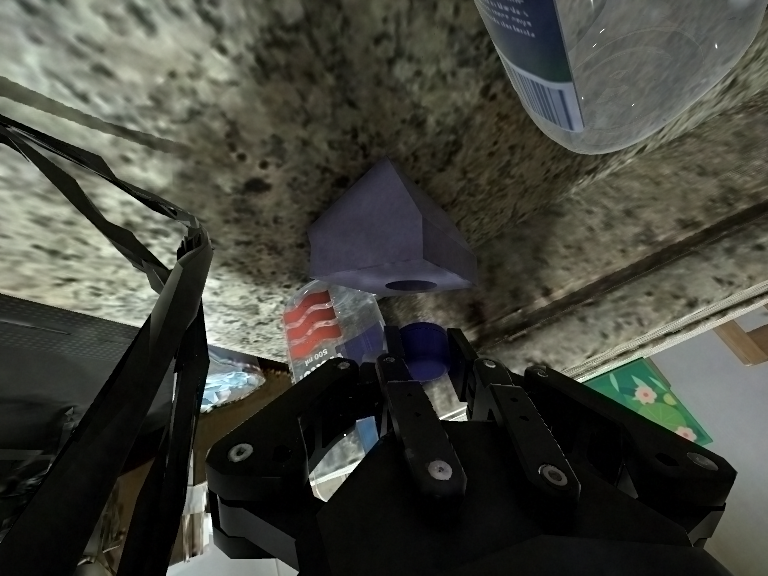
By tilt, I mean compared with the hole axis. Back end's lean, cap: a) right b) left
a
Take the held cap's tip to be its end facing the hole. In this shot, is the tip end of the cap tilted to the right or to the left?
It's tilted to the left.
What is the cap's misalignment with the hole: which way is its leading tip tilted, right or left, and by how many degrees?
Left, 3 degrees
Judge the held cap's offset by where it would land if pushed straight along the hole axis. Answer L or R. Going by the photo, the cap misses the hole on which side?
R
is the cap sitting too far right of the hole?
yes
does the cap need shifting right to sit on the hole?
no
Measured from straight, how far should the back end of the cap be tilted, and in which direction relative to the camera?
32°, away from the camera
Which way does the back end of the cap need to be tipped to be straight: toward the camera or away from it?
The back end needs to be tipped away from the camera.
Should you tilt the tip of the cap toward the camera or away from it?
toward
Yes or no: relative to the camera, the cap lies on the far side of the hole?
No
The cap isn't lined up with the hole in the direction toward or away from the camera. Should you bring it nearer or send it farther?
Farther
